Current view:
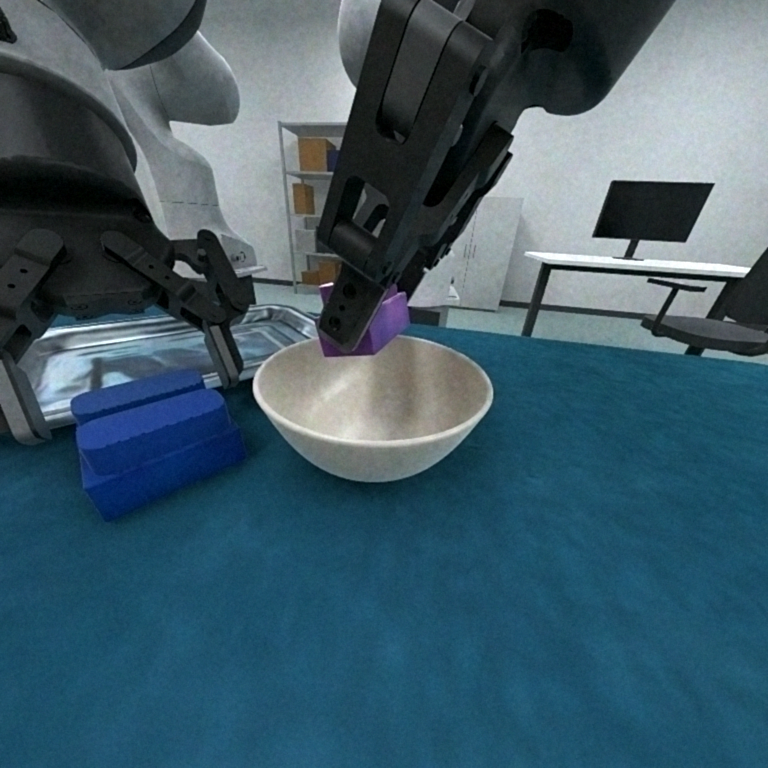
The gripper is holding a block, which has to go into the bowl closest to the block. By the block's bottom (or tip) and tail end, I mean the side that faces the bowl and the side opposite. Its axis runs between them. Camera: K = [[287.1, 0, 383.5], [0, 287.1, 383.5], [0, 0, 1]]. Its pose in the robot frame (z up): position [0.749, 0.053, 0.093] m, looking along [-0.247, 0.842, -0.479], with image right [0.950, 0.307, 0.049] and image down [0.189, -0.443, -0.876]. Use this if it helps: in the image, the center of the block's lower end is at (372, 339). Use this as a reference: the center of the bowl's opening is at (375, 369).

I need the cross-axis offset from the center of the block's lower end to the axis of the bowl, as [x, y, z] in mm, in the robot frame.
[11.4, -26.0, 0.0]
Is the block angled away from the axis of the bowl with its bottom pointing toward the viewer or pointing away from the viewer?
Toward
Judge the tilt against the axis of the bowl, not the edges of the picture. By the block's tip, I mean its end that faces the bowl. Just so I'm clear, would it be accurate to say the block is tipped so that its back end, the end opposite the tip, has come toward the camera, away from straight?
No
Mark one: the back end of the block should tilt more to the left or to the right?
right
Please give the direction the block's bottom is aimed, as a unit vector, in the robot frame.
[0.24, -0.02, -0.97]
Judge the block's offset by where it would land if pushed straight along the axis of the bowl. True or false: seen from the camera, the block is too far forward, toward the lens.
False
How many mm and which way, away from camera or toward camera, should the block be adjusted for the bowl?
28 mm toward the camera.
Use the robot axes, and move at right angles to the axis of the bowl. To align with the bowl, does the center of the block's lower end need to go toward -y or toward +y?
-y
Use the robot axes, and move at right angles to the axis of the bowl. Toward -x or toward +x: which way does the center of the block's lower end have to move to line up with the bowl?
+x
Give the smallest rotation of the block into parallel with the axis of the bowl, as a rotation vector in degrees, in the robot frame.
[1, 14, 0]
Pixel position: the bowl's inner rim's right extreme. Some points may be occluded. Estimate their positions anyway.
(482, 373)
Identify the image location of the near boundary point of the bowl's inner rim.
(374, 440)
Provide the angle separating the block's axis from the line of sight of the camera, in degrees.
76
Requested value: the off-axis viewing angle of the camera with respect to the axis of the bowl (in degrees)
64
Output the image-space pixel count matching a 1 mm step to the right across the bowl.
1.9
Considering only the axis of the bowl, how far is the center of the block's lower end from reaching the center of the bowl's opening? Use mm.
6 mm
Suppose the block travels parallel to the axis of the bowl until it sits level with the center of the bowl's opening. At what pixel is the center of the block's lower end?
(372, 348)
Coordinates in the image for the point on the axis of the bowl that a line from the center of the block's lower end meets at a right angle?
(375, 358)
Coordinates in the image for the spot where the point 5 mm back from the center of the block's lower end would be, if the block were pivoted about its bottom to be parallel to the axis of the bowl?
(372, 331)
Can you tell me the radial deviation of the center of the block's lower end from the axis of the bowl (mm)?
28
